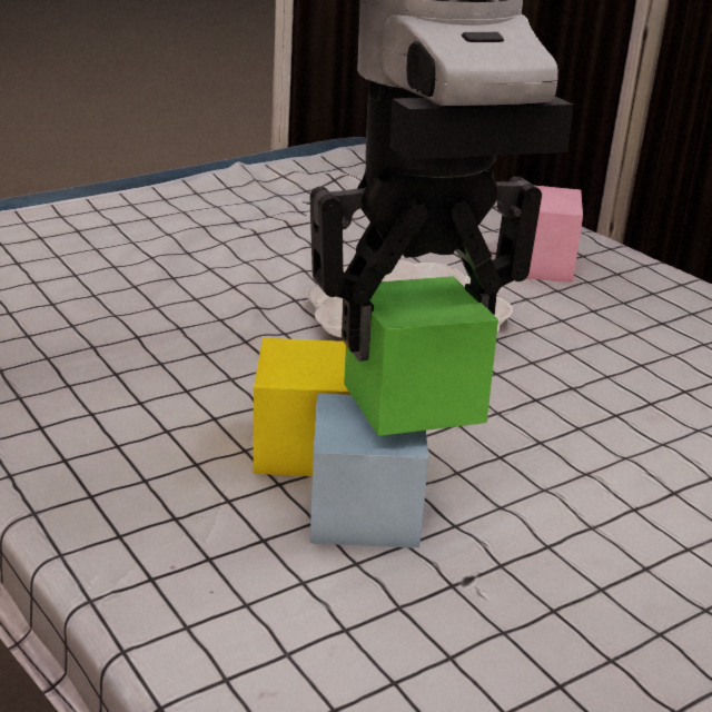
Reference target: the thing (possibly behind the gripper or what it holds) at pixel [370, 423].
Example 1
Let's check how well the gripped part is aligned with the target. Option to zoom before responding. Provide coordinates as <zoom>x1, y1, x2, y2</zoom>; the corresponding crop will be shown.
<zoom>300, 120, 690, 510</zoom>
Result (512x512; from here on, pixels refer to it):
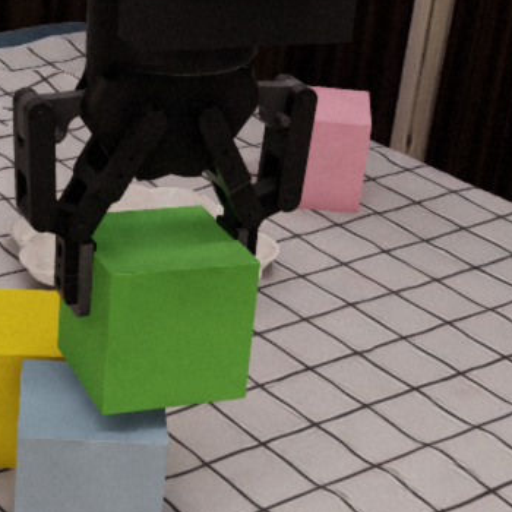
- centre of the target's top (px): [92, 398]
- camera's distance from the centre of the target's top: 71.7 cm
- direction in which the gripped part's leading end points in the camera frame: [-0.05, 0.90, 0.43]
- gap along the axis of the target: 0.0086 m
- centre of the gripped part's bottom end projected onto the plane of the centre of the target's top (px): [147, 387]
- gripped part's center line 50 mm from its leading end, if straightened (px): [156, 281]
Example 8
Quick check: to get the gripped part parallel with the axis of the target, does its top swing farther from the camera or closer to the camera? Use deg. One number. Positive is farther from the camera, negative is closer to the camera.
-3
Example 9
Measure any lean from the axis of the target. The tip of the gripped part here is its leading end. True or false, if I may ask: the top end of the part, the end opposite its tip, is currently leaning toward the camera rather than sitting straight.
False
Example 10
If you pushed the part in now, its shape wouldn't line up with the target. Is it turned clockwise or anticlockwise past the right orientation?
It's turned anticlockwise past it.
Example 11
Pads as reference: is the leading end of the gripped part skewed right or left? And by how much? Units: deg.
0 degrees
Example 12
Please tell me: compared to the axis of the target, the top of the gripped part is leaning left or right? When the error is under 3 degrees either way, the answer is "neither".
neither
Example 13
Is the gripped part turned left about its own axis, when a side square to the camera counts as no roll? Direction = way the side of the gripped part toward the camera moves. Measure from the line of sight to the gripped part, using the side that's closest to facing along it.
no
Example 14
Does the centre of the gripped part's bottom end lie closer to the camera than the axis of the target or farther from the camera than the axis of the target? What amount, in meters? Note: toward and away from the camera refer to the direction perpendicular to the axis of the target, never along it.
farther, 0.0139 m
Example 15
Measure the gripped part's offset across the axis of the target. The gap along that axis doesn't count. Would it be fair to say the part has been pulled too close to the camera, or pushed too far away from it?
pushed
